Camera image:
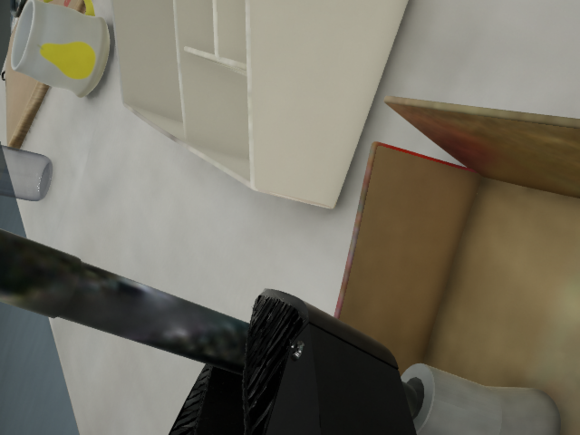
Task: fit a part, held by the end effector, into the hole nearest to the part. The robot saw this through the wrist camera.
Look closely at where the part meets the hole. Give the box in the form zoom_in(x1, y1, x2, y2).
zoom_in(370, 335, 470, 435)
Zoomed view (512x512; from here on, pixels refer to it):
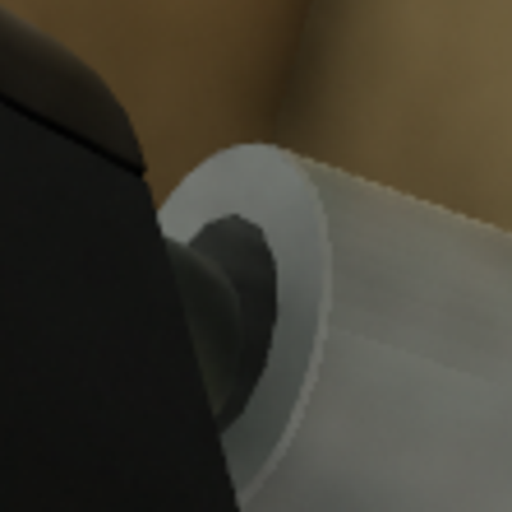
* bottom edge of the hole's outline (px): (176, 448)
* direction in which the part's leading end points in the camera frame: [0.78, 0.38, 0.49]
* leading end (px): (182, 353)
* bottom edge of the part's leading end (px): (154, 454)
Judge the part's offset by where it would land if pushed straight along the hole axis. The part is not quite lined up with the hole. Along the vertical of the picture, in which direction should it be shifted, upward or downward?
Upward
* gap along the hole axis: 2 mm
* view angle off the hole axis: 59°
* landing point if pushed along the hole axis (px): (202, 360)
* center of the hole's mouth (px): (209, 330)
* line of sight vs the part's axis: 45°
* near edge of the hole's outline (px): (270, 351)
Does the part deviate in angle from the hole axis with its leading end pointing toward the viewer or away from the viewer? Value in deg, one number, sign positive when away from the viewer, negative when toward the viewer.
15
